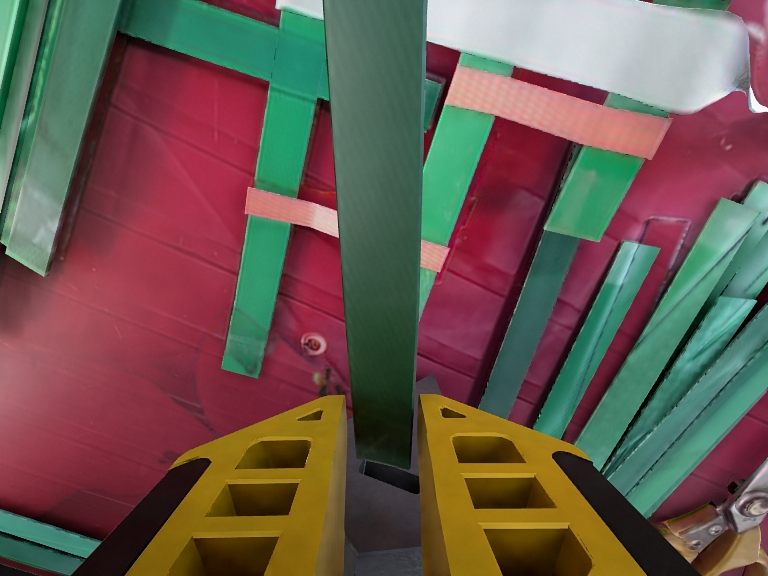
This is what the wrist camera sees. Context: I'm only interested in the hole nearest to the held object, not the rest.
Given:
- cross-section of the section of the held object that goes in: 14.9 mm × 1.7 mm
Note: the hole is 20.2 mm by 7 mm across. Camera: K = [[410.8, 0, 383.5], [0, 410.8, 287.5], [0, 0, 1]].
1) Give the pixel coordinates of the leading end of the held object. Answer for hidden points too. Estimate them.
(383, 463)
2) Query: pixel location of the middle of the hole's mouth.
(390, 475)
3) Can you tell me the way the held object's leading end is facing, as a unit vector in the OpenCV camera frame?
[0.04, 0.87, 0.50]
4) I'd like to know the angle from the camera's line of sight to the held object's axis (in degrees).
37
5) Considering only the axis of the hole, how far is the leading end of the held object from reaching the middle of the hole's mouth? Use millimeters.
23 mm
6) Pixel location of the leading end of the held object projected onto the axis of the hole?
(402, 416)
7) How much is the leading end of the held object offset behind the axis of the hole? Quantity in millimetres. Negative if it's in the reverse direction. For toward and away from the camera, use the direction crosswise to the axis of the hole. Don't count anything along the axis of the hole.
-19
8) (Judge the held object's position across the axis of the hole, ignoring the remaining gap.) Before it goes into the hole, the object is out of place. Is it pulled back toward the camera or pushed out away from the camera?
Pulled back
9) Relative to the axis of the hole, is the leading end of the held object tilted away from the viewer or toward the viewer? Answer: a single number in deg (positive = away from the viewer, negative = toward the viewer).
8
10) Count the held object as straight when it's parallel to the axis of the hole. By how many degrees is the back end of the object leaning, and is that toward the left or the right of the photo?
9°, toward the left.
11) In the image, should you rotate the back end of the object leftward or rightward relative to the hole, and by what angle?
Rightward, 9°
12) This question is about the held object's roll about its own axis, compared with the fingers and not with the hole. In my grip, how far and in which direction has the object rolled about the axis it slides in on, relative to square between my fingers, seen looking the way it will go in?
20° clockwise
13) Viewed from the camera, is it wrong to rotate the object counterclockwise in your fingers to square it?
No
